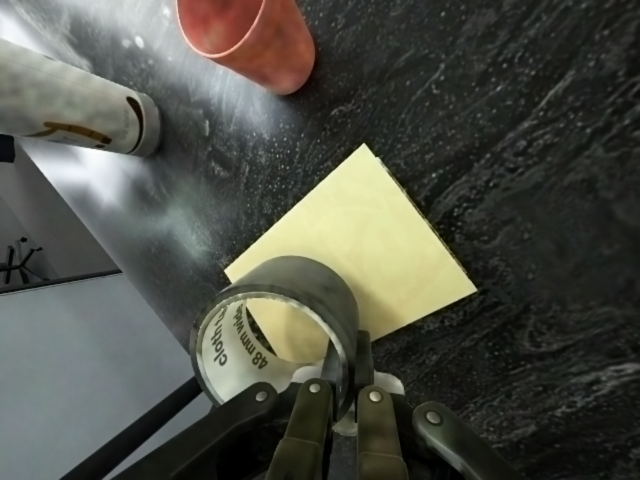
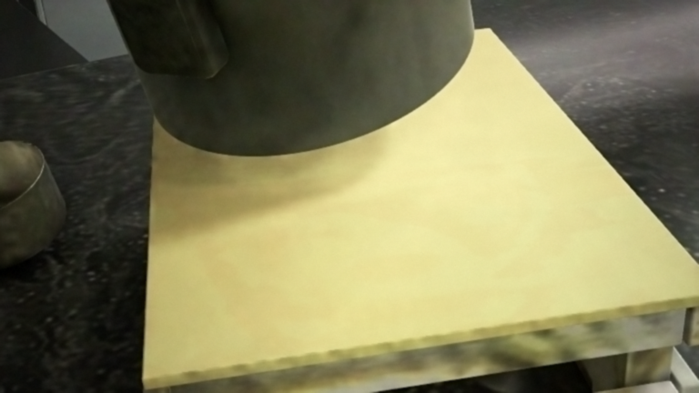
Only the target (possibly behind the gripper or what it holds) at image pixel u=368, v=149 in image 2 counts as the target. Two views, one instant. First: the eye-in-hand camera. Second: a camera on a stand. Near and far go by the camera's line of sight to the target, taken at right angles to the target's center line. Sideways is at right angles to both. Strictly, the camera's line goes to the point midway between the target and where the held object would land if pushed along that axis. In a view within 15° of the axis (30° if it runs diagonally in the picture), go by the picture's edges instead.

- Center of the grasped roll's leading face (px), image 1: (295, 316)
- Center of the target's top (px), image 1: (323, 278)
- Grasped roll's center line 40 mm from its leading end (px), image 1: (274, 355)
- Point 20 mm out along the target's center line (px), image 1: (311, 287)
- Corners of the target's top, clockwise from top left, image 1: (222, 270), (364, 141), (479, 290), (292, 381)
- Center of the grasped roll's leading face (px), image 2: (310, 55)
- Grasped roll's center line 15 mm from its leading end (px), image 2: (296, 5)
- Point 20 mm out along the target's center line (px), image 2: (363, 76)
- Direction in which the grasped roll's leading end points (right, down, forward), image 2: [0.22, 0.76, 0.62]
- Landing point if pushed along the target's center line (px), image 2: (315, 114)
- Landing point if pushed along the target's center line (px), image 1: (306, 306)
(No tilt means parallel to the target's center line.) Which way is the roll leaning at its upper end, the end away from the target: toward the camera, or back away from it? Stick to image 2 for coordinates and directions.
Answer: Toward the camera
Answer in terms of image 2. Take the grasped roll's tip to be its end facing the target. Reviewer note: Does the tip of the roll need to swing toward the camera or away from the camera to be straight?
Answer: The tip needs to swing 9° toward the camera.
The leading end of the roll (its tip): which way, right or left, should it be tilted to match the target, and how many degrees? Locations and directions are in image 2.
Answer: Left, 9°
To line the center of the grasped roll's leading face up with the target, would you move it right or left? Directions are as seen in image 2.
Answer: Right
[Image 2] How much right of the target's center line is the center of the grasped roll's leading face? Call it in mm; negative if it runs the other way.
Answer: -13
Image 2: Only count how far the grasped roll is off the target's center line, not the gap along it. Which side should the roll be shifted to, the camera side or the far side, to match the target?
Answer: The camera side, 24 mm.
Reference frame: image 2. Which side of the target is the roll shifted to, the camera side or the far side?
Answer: The far side, 24 mm.
